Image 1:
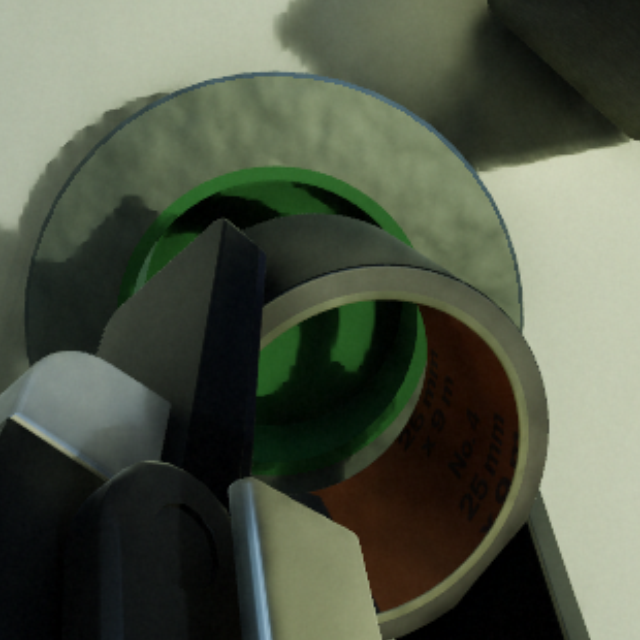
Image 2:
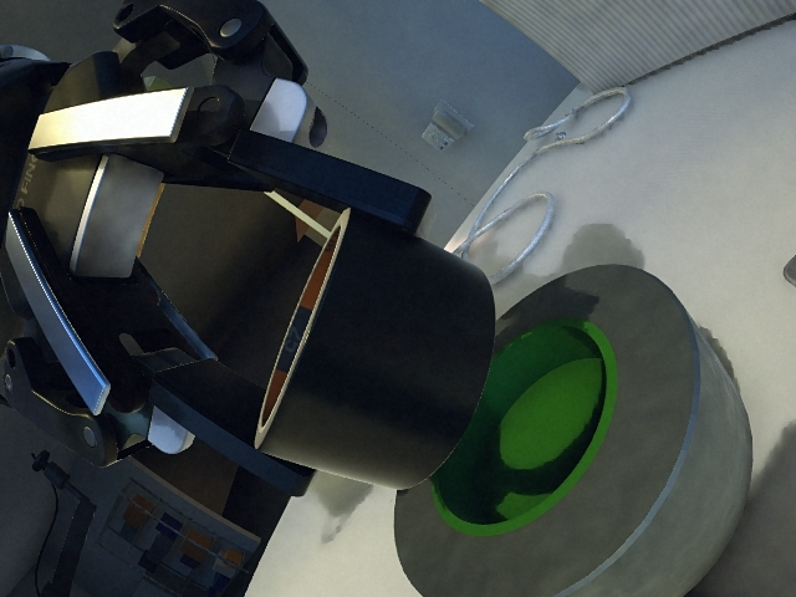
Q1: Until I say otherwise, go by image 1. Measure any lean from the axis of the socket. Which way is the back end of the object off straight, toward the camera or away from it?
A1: Away from the camera, by 5.2°.

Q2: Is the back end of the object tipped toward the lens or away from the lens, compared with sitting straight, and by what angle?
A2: Away from the lens, 5.2°

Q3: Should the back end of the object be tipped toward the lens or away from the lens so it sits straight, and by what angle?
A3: Toward the lens, 5.2°

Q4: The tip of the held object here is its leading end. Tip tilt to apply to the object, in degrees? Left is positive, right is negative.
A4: -13.1°

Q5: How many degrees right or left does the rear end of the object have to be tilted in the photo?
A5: 13.1° left.

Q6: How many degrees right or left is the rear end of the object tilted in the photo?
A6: 13.1° right.

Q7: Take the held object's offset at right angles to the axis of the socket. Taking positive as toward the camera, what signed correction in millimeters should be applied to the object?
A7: -1 mm

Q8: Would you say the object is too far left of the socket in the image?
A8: No

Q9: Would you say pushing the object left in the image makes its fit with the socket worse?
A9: No

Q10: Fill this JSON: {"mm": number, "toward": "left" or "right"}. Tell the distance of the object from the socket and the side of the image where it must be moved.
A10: {"mm": 4, "toward": "left"}
